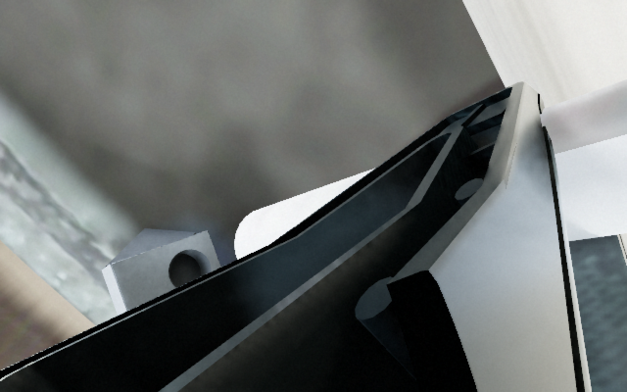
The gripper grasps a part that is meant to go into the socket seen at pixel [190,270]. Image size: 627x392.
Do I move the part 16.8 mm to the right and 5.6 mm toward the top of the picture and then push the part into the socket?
Not yet. Tilt the part's tail end 3 deg to the right and 3 deg toward the top of the picture, pivoting on its leading end. Then make that move, and guide it straight in.
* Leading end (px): (269, 244)
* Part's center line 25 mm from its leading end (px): (306, 236)
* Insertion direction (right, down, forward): [-0.52, 0.23, 0.82]
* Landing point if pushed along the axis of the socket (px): (161, 278)
